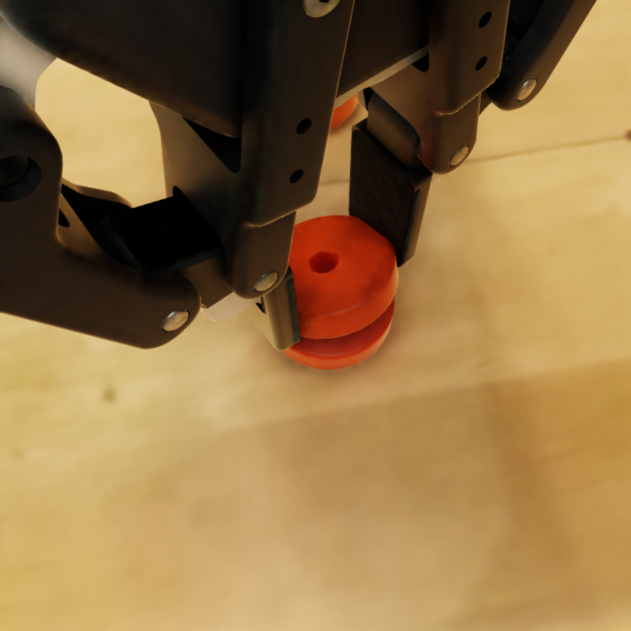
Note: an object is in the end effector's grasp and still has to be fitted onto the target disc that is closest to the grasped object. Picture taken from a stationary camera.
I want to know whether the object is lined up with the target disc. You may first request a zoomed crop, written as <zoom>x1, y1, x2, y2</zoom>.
<zoom>180, 150, 430, 400</zoom>
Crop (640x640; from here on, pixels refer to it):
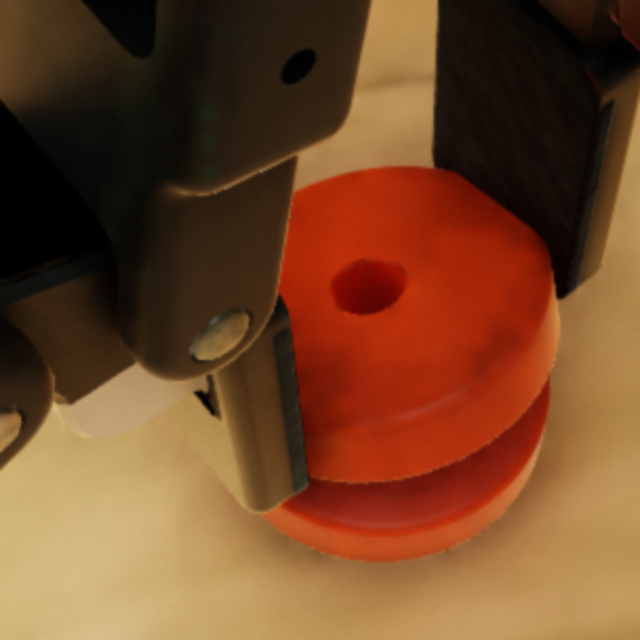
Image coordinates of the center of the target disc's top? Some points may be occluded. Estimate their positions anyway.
(381, 375)
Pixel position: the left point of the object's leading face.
(215, 365)
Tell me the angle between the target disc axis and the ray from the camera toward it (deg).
28
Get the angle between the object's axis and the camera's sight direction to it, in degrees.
43
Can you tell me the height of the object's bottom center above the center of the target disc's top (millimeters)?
6.4
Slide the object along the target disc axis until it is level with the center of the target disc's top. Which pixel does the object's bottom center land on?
(383, 374)
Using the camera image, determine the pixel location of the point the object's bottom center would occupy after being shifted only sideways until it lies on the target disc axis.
(381, 347)
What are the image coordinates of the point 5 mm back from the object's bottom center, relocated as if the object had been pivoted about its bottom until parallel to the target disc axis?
(385, 322)
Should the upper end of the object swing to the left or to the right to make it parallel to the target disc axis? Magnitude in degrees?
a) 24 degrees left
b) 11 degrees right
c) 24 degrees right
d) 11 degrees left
b
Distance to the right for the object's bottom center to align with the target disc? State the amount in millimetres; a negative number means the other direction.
-0.3
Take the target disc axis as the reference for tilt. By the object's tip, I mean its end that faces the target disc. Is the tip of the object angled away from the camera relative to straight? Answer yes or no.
no
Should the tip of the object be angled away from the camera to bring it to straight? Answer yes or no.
yes
